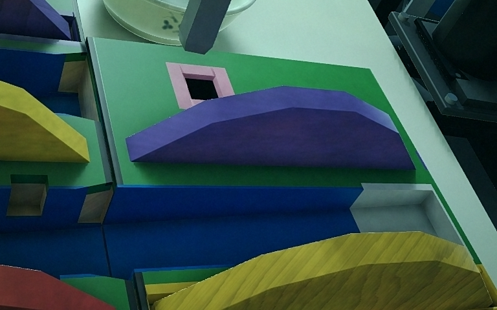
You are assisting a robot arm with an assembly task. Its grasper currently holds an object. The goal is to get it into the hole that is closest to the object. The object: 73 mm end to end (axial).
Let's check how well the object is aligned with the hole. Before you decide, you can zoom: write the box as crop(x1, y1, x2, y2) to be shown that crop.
crop(110, 0, 250, 140)
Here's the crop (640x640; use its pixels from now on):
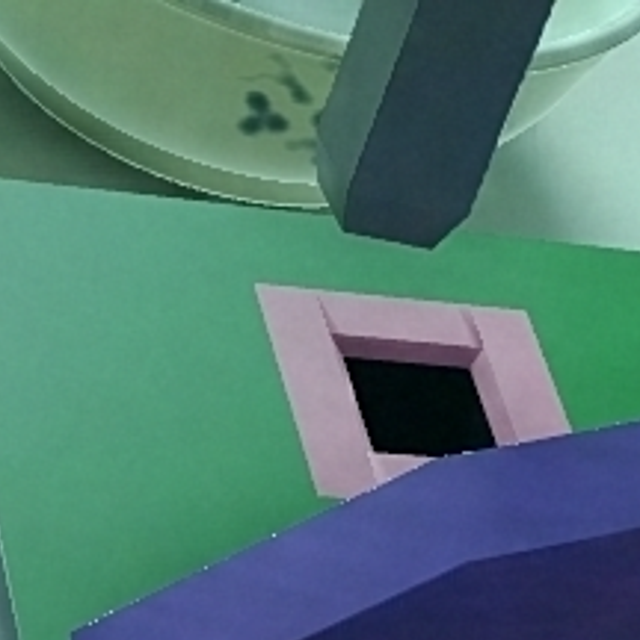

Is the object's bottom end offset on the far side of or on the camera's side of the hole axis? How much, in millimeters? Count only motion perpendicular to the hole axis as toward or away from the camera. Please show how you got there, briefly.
Leading end at x=374, y=218, hole at x=427, y=398
Gap along the axis ≈ 13.9 mm
Pushed straight in, it lands at x=321, y=352
Its miss has a component of 0.9 px away from the camera
Scale that way ≈ 7.74 px/mm
Offset = 0.9 / 7.74 = 0.1 mm
Answer: far side, 0.1 mm

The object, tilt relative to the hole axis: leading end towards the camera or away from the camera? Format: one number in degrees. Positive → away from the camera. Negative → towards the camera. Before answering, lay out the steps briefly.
If it were straight, the object would be seen about 55° from end-on
It's seen about 67° from end-on
Its top leans 67 - 55 = 12° away from the camera, so its leading end points towards the camera
Answer: -12

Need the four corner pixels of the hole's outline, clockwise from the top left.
x=336, y=338, x=479, y=351, x=518, y=459, x=372, y=447

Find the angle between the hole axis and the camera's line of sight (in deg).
52°

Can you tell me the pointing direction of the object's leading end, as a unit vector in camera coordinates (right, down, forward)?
[-0.37, 0.78, 0.50]

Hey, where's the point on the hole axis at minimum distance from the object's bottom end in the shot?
x=485, y=267

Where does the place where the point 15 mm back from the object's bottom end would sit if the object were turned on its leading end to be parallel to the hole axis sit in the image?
x=437, y=61

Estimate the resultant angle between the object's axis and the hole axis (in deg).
12°
